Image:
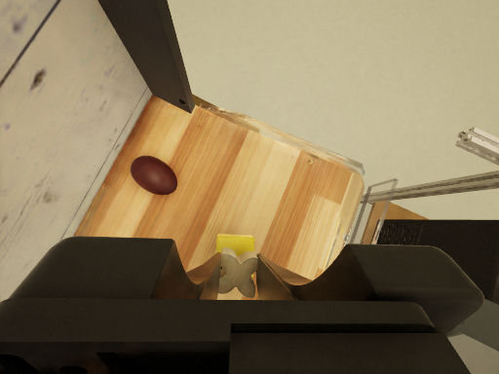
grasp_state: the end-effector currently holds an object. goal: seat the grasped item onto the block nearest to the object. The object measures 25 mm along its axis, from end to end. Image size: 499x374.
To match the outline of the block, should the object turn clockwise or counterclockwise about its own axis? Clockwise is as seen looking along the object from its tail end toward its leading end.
counterclockwise
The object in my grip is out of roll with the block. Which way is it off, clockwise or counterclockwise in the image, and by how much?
Clockwise, by 7°.
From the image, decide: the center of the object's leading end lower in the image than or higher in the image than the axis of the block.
lower
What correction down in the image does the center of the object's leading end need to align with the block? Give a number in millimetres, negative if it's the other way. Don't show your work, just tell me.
-5.9
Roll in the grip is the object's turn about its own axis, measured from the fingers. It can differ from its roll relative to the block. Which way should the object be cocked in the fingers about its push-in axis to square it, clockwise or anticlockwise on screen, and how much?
anticlockwise, 7°
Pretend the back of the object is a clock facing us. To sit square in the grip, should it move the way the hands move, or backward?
It should move backward, 7°.
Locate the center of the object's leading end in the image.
[236, 266]
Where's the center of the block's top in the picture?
[235, 257]
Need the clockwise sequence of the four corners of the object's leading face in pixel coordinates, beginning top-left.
[222, 246], [255, 251], [250, 286], [216, 281]
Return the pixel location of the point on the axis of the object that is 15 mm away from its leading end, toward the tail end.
[237, 271]
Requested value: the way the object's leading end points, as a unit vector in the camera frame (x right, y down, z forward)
[-0.09, 0.12, 0.99]
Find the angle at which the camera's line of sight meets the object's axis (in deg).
12 deg
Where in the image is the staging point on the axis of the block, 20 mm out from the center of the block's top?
[236, 262]
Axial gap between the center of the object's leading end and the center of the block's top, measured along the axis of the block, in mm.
Unclear when looking along the axis: probably 0 to 11 mm. A look from the side would help.
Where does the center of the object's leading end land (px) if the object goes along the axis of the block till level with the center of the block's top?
[236, 265]
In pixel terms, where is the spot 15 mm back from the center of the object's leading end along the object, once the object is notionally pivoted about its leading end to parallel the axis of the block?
[237, 271]
